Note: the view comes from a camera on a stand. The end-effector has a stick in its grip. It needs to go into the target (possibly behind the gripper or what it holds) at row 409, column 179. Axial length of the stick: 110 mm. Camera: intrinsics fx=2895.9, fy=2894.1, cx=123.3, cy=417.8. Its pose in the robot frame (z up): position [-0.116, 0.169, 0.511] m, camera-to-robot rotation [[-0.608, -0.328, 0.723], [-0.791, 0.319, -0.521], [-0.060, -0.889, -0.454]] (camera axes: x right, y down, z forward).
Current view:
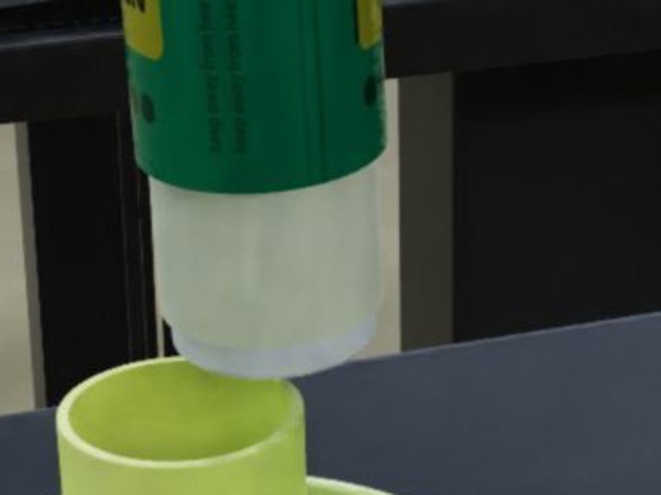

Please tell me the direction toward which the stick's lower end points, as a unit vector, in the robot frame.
[-0.02, -0.02, -1.00]
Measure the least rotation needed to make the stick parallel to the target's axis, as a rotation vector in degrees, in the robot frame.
[1, -1, 0]
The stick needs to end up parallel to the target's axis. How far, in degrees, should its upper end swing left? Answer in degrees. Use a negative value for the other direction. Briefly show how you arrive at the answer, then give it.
Lower end at (274, 337)
30 mm back along its center line: (258, 106)
If it were straight, that would be at (265, 106)
The difference has a component of 6.7 px left
At about 8.55 px/mm, that's 6.7 / 8.55 = 0.8 mm
Its upper end leans asin(0.8 / 30) = 2° that way, so its lower end points right
Answer: -2
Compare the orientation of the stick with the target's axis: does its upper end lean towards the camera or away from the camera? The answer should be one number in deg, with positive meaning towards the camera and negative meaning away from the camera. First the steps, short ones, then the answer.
Lower end at (274, 337)
30 mm back along its center line: (258, 106)
If it were straight, that would be at (265, 106)
The difference has a component of 0.5 px away from the camera
At about 3.08 px/mm, that's 0.5 / 3.08 = 0.2 mm
Its upper end leans asin(0.2 / 30) = 0° that way
Answer: 0
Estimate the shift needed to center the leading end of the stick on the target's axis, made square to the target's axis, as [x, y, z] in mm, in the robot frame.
[7.6, 9.3, 0.0]
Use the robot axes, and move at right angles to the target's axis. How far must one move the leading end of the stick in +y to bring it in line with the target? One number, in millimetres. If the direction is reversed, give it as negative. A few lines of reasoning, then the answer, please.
Move right ≈ -12.0 mm, along [-0.62, -0.79, 0.00]
Move away from the camera ≈ 0.2 mm, along [0.79, -0.62, 0.00]
y: -12.0 × -0.79 + 0.2 × -0.62 = 9.4 mm
Answer: 9.4
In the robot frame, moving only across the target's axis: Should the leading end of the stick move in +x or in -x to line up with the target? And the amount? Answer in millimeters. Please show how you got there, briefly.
Move right ≈ -12.0 mm, along [-0.62, -0.79, 0.00]
Move away from the camera ≈ 0.2 mm, along [0.79, -0.62, 0.00]
x: -12.0 × -0.62 + 0.2 × 0.79 = 7.6 mm
Answer: +x, 7.6 mm
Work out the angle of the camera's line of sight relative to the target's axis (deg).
63°
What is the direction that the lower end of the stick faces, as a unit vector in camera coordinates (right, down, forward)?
[0.09, 0.89, 0.45]
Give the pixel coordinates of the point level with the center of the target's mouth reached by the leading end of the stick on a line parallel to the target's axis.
(277, 405)
